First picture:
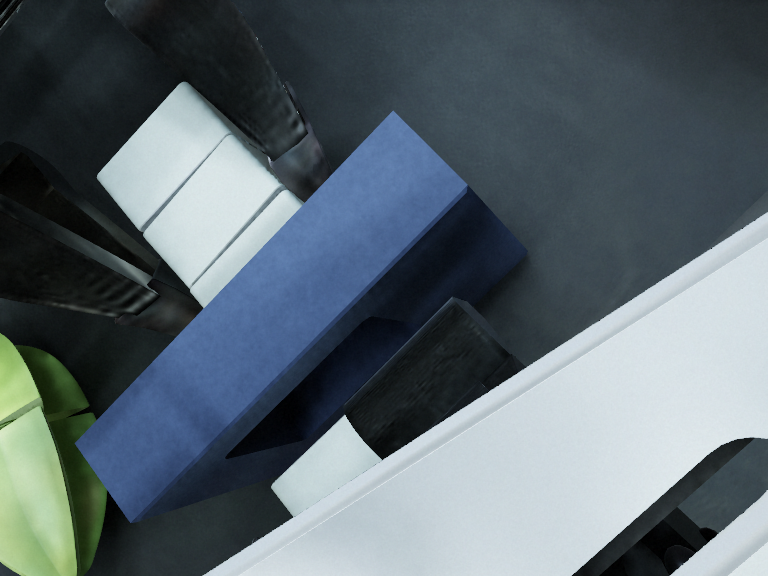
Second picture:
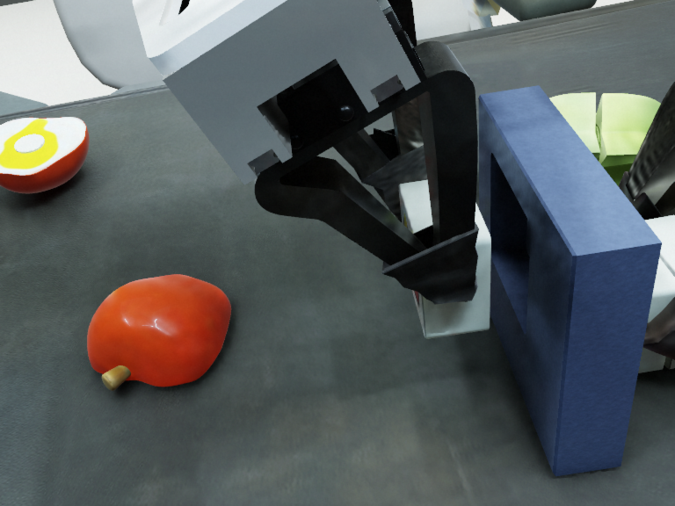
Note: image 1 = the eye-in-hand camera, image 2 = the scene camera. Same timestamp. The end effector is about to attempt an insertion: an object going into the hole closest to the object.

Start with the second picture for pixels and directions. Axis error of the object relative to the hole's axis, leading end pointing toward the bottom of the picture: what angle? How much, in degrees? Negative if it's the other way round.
1
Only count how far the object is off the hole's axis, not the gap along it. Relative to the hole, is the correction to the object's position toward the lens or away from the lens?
Toward the lens
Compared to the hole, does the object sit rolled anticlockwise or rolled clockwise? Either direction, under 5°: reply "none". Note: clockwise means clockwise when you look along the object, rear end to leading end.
none
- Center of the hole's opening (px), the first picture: (332,386)
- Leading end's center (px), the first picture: (360,422)
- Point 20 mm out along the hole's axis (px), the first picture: (390,454)
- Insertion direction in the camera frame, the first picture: [-0.65, -0.71, 0.27]
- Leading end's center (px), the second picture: (476,250)
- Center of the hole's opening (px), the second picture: (508,242)
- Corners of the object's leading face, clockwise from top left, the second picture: (463,171), (492,235), (490,332), (463,263)
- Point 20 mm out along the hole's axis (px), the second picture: (445,251)
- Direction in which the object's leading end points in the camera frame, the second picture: [0.99, -0.14, 0.00]
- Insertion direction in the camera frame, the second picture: [0.99, -0.15, 0.00]
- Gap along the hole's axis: 9.9 mm
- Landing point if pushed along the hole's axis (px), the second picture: (506,246)
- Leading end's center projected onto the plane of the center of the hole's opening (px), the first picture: (332,389)
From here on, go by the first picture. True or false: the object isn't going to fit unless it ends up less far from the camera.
True
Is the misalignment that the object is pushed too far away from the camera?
Yes
